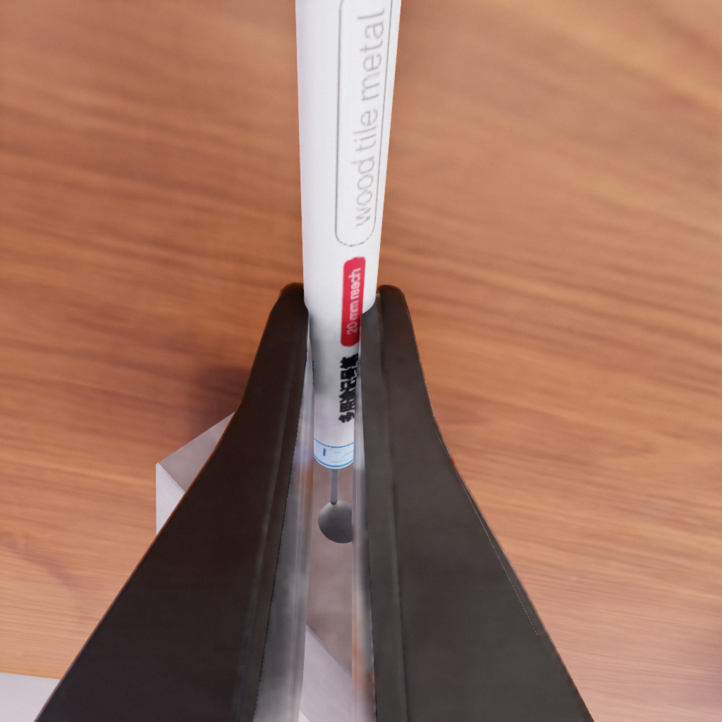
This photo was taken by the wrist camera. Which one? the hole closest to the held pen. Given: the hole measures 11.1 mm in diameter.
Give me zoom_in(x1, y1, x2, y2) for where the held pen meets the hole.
zoom_in(210, 360, 420, 570)
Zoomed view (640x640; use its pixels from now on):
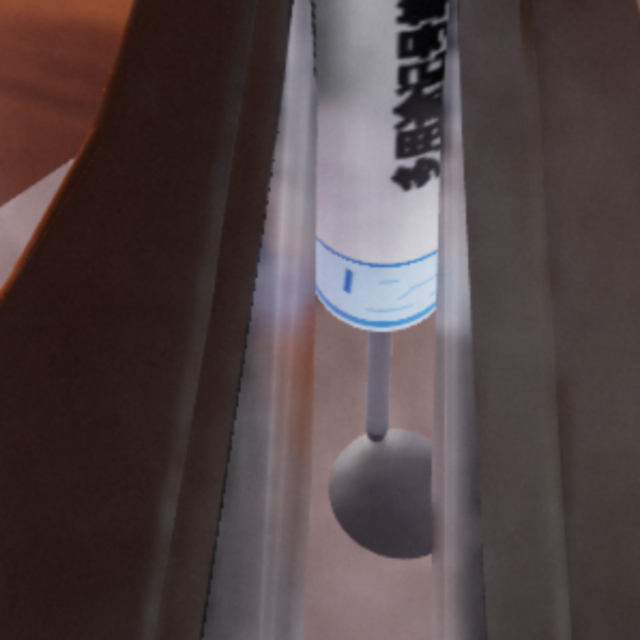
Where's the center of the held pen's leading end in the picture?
(377, 437)
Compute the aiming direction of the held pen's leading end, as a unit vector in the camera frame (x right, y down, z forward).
[-0.04, 0.61, 0.79]
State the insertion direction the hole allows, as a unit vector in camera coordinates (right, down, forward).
[-0.20, 0.61, 0.77]
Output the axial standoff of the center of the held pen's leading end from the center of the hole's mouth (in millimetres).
14.1
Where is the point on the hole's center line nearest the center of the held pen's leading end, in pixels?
(433, 408)
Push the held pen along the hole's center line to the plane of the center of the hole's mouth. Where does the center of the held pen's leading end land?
(344, 521)
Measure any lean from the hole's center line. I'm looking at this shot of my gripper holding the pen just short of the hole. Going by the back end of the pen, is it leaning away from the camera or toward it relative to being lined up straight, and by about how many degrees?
Toward the camera, 4°
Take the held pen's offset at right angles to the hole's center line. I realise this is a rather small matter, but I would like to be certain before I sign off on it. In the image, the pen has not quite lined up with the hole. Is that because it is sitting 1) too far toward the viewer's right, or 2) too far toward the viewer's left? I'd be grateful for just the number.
2
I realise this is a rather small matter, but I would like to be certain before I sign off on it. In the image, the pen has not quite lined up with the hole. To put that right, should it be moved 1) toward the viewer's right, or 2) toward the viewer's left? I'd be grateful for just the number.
1
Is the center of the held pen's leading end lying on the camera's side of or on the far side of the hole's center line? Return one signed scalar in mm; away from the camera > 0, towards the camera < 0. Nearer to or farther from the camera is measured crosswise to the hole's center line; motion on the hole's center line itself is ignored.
-4.0
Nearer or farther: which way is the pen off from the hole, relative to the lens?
Nearer
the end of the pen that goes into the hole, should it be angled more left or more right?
left
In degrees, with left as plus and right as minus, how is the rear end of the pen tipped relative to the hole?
+9°
